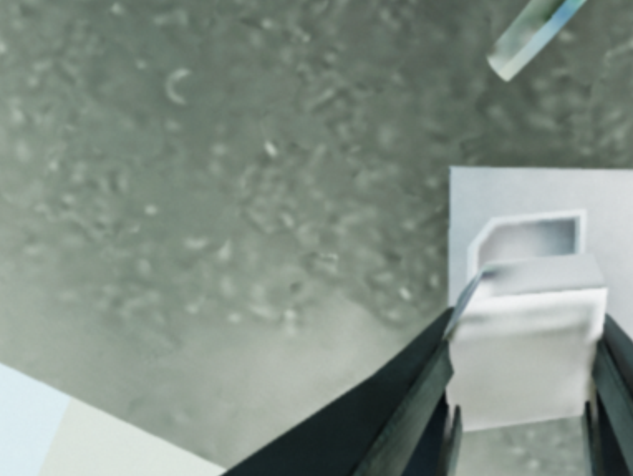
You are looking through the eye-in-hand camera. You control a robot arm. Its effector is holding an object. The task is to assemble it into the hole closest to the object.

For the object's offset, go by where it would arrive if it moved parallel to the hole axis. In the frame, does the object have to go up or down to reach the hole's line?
It has to go up in the frame.
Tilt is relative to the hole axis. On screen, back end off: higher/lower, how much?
Lower, 12°
